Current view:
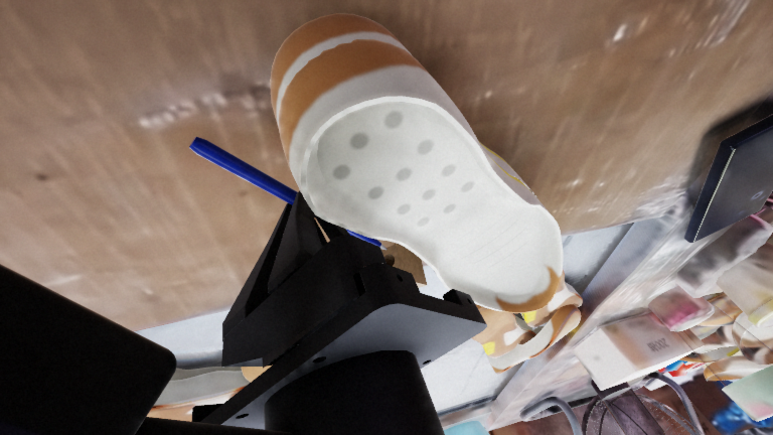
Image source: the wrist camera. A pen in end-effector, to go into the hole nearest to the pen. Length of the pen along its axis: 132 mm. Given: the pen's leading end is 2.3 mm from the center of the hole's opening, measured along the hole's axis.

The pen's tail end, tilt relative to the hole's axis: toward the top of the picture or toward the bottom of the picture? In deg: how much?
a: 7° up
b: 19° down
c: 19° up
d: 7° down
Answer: a
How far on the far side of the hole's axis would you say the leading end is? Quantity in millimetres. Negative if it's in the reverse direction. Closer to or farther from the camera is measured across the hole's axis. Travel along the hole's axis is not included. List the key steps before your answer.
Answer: Leading end at [386, 249], hole at [388, 260]
Gap along the axis ≈ 2.3 mm
Pushed straight in, it lands at [388, 249]
Its miss has a component of 3.9 px further from the camera
Scale that way ≈ 1.16 px/mm
Offset = 3.9 / 1.16 = 3.4 mm
=> 3.4
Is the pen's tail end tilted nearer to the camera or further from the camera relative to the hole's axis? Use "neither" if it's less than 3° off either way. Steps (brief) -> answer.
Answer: Leading end at [386, 249]
50 mm back along its center line: [332, 219]
If it were straight, that would be at [340, 232]
The difference has a component of 14.2 px further from the camera
At about 1.19 px/mm, that's 14.2 / 1.19 = 11.9 mm
Its tail end leans asin(11.9 / 50) = 14° that way, so its leading end points nearer to the camera
=> further
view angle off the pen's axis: 49°
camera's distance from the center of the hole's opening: 22.3 cm
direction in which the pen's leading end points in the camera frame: [0.67, 0.43, 0.61]
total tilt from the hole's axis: 15°
